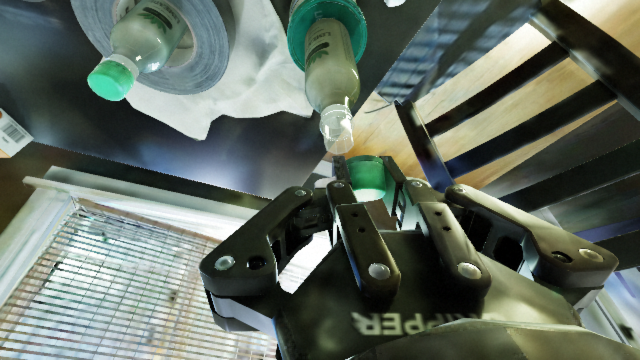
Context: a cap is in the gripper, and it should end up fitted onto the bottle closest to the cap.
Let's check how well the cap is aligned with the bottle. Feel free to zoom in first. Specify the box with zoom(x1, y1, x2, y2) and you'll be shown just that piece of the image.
zoom(310, 100, 430, 220)
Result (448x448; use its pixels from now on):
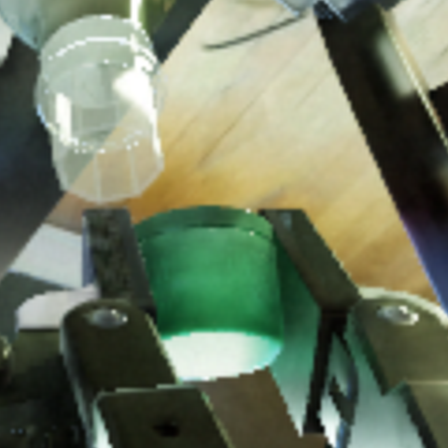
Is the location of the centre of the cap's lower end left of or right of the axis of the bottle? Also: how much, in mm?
13 mm right
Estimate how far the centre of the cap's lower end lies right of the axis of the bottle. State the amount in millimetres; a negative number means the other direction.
13
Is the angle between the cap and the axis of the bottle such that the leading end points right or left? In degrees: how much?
4.4° right
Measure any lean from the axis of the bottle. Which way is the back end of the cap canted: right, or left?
It's canted left.
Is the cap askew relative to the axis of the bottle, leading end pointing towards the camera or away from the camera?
towards
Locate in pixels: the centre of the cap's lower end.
[196, 240]
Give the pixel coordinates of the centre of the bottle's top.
[109, 164]
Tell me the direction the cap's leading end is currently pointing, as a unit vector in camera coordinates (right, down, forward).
[-0.01, -0.92, 0.39]
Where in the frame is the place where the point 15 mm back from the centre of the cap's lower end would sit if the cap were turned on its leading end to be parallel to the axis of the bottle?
[209, 310]
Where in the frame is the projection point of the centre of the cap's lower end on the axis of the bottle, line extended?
[120, 256]
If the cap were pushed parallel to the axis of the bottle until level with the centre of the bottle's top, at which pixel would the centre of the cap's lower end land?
[179, 147]
